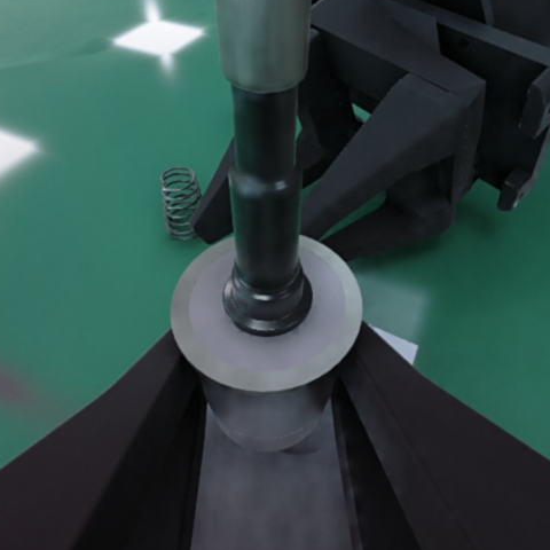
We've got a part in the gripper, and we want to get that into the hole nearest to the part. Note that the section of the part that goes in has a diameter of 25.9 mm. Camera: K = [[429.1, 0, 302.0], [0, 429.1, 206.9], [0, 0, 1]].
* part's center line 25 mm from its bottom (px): (268,324)
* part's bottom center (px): (269,389)
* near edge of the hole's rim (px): (297,454)
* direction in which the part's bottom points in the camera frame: [-0.04, 0.74, 0.67]
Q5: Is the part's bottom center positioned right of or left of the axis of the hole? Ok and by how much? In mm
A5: 6.3 mm left
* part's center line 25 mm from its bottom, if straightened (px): (266,328)
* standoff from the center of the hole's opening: 12.2 mm
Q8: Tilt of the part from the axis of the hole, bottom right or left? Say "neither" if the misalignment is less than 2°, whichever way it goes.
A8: neither
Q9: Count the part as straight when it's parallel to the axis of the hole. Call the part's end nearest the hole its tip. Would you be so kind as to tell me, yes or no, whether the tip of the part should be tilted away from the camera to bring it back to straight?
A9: Yes
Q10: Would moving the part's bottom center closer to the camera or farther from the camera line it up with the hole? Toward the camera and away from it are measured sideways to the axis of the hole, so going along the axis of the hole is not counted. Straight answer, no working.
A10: farther
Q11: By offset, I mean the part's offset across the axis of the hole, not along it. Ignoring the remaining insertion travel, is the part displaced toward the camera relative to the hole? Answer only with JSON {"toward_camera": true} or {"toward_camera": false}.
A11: {"toward_camera": true}
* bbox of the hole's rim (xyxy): [236, 333, 357, 454]
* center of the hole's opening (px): (297,387)
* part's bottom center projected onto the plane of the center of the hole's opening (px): (270,411)
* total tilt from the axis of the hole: 2.1°
